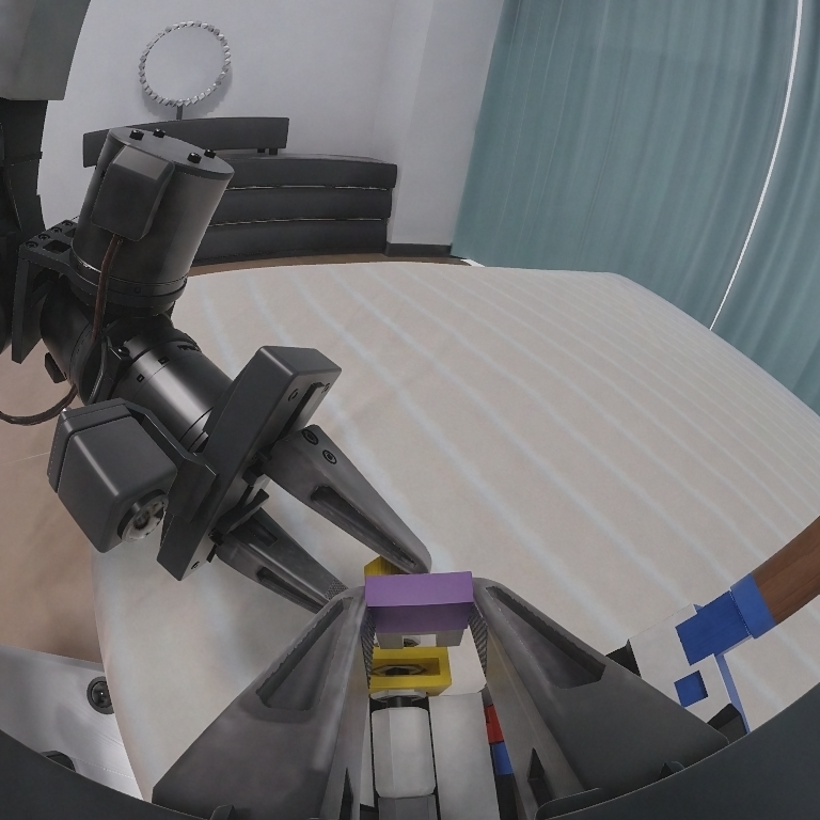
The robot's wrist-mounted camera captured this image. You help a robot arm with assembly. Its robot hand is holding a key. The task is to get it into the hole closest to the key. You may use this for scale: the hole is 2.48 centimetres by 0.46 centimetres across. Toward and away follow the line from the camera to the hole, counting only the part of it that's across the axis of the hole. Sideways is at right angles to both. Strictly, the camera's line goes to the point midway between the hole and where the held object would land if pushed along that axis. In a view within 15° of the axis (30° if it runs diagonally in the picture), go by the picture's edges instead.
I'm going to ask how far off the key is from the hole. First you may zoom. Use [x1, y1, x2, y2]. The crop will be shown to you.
[300, 520, 500, 720]
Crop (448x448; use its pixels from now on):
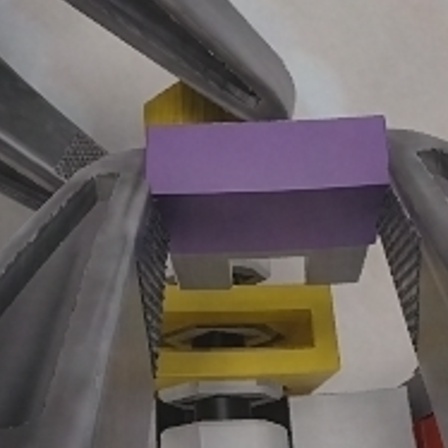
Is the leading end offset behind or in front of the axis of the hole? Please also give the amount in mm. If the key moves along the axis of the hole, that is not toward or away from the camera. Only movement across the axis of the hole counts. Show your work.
Leading end at (268, 282), hole at (232, 331)
Gap along the axis ≈ 15.7 mm
Pushed straight in, it lands at (248, 312)
Its miss has a component of 24.0 px away from the viewer
Scale that way ≈ 6.03 px/mm
Offset = 24.0 / 6.03 = 4.0 mm
=> 4.0 mm behind
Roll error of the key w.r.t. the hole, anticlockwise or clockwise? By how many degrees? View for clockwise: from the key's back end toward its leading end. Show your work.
Across its leading end, its midline runs from (186, 284) to (350, 277)
Matched to the hole, that would run from (186, 287) to (350, 274)
So it's rolled about 2° clockwise
=> 2° clockwise
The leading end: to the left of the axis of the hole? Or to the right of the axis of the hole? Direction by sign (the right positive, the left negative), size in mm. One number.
0.5
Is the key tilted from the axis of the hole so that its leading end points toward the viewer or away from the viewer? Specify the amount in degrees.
7° away
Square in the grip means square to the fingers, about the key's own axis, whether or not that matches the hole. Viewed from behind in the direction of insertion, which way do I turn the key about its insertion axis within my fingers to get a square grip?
Anticlockwise
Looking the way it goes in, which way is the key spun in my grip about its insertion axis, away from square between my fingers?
Clockwise
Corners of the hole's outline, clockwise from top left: (149, 311), (311, 309), (315, 347), (150, 350)
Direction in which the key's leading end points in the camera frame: [0.02, 0.78, 0.63]
